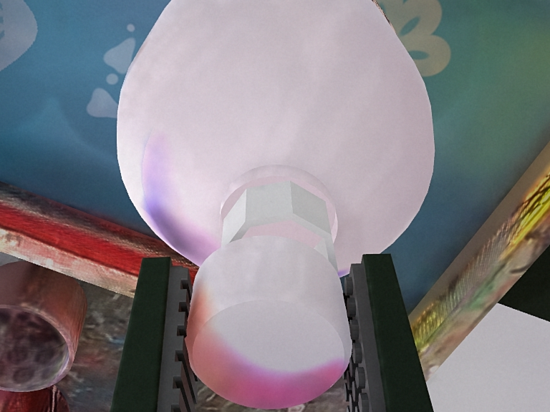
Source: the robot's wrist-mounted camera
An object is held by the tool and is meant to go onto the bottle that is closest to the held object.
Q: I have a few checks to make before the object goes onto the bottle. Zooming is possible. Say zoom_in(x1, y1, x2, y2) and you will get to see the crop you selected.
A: zoom_in(160, 192, 380, 412)
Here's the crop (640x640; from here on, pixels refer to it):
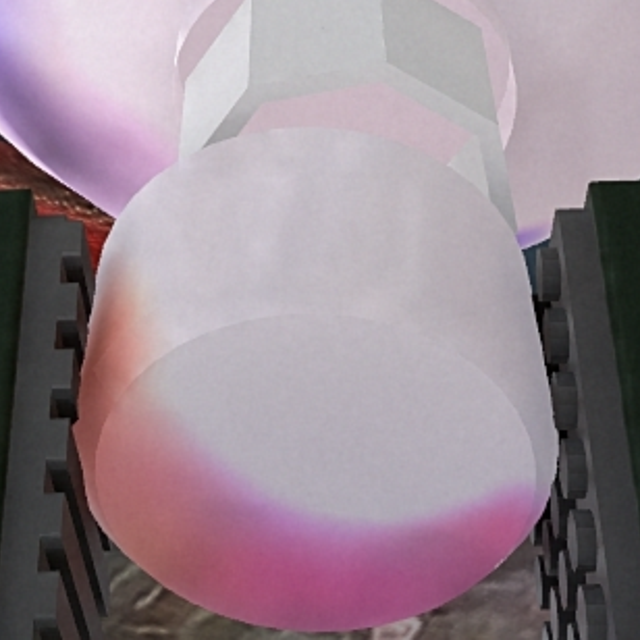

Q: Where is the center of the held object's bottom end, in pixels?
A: (314, 304)

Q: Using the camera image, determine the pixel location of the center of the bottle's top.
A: (350, 207)

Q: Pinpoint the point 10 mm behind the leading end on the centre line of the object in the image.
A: (317, 409)

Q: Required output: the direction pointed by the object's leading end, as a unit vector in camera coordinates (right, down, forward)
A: [-0.03, -0.49, 0.87]

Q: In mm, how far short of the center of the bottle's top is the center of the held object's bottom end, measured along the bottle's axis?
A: 5.2 mm

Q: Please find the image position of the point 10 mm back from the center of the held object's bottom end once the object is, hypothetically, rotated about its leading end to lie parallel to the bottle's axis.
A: (316, 413)

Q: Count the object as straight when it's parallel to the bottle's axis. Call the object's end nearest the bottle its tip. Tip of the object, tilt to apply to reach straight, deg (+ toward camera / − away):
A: 2°

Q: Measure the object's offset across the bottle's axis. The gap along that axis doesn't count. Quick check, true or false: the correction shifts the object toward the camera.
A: True

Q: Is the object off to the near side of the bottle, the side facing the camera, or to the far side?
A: far
